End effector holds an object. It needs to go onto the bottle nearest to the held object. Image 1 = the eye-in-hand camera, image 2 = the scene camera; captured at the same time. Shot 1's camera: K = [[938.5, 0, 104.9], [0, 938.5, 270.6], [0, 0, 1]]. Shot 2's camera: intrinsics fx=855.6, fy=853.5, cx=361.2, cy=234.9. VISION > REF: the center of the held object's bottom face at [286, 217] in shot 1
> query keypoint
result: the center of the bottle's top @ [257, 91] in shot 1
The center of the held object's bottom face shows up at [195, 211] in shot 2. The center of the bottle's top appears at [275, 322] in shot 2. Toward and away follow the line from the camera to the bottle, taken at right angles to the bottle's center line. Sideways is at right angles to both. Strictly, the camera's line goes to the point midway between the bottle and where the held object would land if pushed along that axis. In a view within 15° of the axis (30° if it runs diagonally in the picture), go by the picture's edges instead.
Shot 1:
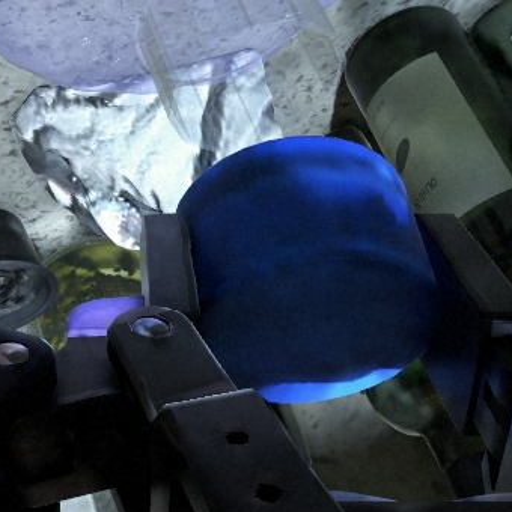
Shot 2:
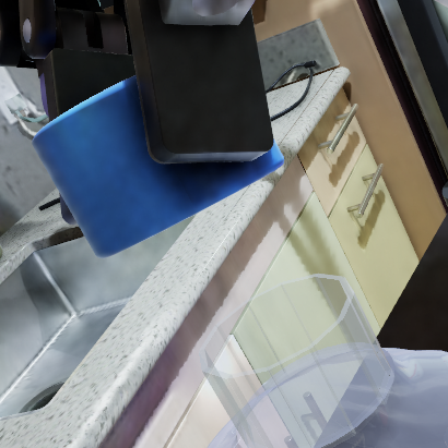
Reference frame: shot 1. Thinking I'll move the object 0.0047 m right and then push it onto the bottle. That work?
Not yet. Swing the object's rear end 9° right and 11° away from the camera, pivoting on its leading end. Then make that move, and push it straight on.
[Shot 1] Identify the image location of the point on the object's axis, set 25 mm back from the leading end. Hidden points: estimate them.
[310, 331]
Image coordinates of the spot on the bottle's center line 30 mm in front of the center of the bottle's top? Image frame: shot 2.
[210, 202]
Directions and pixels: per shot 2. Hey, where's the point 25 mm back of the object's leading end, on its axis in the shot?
[133, 100]
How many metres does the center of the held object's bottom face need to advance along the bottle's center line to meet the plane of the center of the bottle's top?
0.0288 m
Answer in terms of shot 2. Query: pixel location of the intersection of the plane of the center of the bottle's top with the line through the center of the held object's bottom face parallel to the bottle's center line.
[257, 325]
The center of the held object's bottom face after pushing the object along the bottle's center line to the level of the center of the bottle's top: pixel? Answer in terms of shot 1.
[234, 100]
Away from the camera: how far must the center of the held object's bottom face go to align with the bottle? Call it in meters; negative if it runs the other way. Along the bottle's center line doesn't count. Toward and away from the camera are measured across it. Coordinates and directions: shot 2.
-0.0032
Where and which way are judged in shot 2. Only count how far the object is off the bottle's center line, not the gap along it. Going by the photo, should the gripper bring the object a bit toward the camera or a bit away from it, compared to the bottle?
A bit toward the camera, 3.2 mm.
